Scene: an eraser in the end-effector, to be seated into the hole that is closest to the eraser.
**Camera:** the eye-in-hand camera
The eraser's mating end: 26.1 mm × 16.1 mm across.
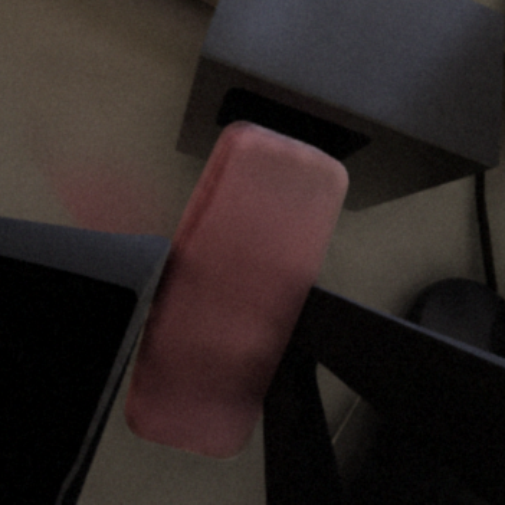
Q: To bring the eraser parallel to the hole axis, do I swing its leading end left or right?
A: left

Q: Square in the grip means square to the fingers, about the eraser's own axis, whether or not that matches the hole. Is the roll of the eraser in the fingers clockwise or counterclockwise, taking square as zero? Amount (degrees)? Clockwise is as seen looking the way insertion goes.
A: 1 deg clockwise

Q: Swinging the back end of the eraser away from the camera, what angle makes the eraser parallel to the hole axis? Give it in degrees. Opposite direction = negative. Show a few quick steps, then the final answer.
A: If it were straight, the eraser would be seen about 65° from end-on
It's seen about 94° from end-on
Its back end leans 94 - 65 = 29° away from the camera, so its leading end points towards the camera
Final answer: -29

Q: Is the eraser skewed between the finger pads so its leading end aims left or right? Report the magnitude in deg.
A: 0 deg

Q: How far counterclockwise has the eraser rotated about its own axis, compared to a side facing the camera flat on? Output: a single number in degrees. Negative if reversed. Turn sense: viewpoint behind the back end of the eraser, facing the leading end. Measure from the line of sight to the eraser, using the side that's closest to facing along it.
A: -14

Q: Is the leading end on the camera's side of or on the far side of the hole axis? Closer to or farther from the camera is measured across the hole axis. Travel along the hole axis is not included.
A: camera's side

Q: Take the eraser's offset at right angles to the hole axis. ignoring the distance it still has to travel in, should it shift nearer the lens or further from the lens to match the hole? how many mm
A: further from the lens, 7.2 mm

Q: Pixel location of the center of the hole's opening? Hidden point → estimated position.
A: (287, 130)

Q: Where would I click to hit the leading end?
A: (287, 137)

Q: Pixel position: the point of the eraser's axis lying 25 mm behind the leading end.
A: (240, 261)

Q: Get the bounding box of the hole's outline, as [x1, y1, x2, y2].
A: [212, 83, 377, 166]

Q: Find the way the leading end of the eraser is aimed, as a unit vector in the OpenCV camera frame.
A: [0.34, -0.93, -0.15]

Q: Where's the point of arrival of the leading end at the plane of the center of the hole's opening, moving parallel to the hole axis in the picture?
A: (293, 114)

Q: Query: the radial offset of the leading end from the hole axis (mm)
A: 7.3
